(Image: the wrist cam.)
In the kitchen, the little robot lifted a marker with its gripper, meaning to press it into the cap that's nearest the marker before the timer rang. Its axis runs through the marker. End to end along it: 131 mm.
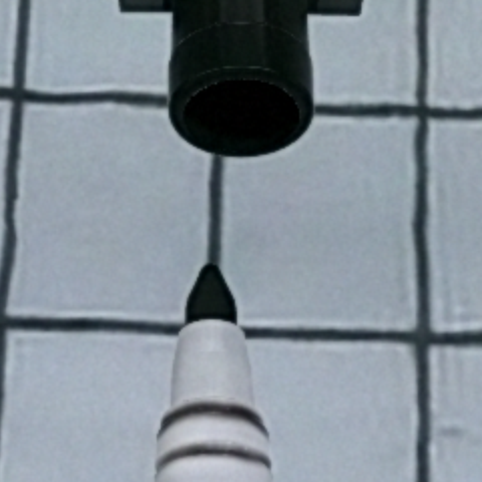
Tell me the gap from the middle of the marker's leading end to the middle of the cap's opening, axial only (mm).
21 mm
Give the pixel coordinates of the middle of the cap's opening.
[241, 116]
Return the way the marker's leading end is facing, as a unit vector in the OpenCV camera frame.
[-0.02, -0.96, 0.28]
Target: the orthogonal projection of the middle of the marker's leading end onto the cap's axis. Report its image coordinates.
[244, 284]
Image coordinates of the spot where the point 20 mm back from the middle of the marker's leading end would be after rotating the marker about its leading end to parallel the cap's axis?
[212, 439]
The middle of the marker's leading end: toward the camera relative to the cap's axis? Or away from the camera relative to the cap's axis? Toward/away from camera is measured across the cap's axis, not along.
Toward
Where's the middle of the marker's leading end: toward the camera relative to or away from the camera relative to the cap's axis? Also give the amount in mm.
Toward, 4 mm
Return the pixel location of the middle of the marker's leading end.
[210, 266]
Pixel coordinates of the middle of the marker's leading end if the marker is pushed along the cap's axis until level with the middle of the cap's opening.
[208, 96]
